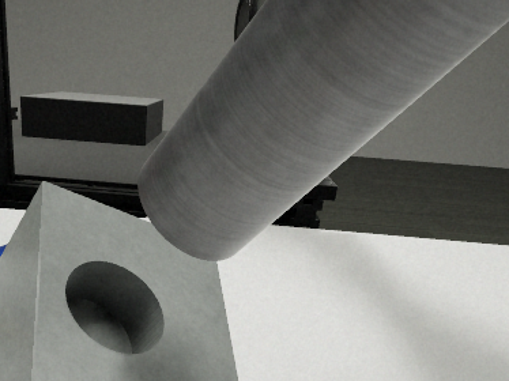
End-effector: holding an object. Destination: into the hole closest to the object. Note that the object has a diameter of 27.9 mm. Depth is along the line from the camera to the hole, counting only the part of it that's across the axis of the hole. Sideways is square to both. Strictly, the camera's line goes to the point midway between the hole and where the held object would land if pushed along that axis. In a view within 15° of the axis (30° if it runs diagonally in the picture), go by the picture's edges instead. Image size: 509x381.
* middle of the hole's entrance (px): (117, 305)
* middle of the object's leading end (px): (191, 209)
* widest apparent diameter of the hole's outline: 112 px
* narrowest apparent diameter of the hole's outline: 77 px
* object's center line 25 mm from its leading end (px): (261, 134)
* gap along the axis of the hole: 35 mm
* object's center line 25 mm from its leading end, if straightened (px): (263, 123)
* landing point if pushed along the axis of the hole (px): (116, 297)
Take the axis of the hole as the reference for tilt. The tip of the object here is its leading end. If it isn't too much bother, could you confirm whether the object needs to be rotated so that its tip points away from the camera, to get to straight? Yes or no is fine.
No
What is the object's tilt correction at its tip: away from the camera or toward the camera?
The tip needs 9° toward the camera.
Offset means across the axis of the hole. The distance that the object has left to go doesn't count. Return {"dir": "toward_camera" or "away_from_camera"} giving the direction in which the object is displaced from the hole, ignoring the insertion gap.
{"dir": "away_from_camera"}
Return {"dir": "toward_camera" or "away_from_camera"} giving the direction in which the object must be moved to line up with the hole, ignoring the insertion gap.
{"dir": "toward_camera"}
